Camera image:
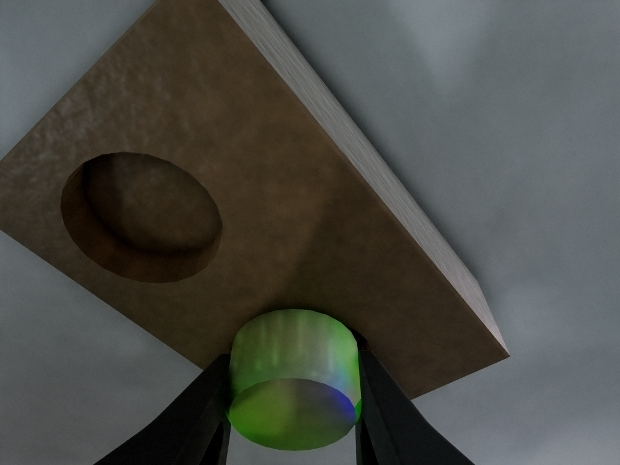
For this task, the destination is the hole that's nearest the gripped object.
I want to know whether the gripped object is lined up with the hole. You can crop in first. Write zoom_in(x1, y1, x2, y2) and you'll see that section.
zoom_in(170, 175, 460, 465)
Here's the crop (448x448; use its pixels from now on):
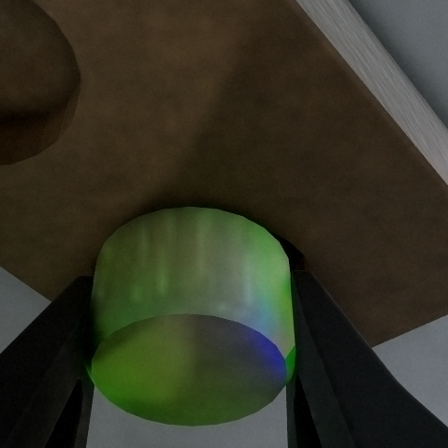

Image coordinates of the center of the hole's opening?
(217, 289)

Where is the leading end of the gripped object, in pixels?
(193, 275)

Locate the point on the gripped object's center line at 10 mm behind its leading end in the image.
(190, 330)

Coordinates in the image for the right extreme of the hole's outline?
(314, 290)

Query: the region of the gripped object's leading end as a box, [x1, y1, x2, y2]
[96, 206, 290, 334]

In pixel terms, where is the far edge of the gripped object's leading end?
(193, 334)

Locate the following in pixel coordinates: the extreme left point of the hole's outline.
(121, 288)

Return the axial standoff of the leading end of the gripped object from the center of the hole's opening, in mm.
1

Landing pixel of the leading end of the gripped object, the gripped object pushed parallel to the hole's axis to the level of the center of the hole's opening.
(193, 271)

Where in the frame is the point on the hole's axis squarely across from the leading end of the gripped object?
(217, 292)

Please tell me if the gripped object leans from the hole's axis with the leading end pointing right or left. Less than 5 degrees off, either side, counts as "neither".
neither

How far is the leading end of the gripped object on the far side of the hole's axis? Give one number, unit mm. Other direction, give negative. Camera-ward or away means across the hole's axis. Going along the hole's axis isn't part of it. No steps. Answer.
-4

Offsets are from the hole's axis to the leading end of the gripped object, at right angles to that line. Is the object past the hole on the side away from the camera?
No

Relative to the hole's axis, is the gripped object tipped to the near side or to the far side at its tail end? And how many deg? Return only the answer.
0.8 degrees to the far side

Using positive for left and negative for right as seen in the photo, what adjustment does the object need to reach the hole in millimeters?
-4 mm
